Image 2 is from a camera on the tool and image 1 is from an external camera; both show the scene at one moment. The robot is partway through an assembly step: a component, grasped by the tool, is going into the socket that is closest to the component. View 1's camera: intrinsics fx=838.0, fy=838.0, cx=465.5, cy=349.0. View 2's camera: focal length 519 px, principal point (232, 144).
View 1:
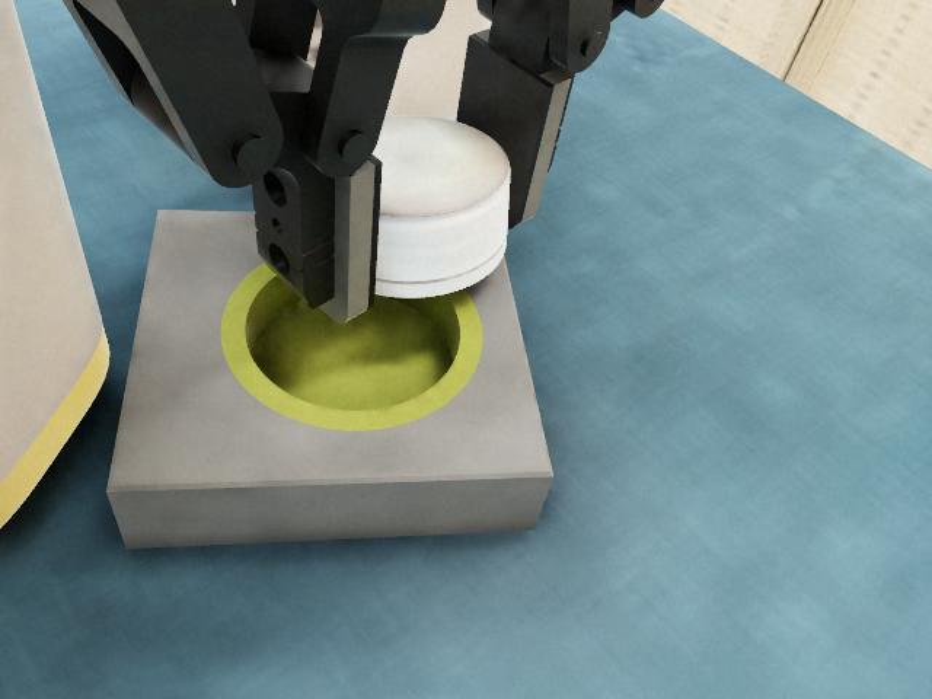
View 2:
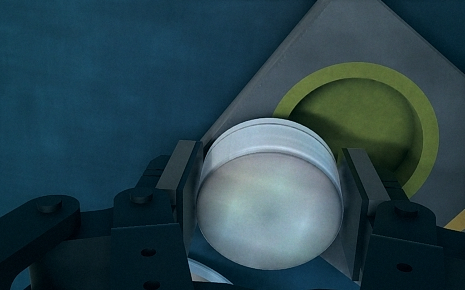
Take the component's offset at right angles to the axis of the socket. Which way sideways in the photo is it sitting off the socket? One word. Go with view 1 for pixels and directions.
right
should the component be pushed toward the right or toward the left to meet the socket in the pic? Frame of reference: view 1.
toward the left
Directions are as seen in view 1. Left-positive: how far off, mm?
-9.9 mm
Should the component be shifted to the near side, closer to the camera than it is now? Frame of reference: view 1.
Yes
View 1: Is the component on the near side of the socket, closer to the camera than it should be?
No
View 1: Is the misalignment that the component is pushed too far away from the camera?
Yes
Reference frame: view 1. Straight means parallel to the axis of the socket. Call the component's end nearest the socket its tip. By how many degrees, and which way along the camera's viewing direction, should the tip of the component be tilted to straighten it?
6° away from the camera
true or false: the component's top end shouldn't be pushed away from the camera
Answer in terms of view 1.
true
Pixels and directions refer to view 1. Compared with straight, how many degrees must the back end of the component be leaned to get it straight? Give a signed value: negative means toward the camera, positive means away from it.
-6°
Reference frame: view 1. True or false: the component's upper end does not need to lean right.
false
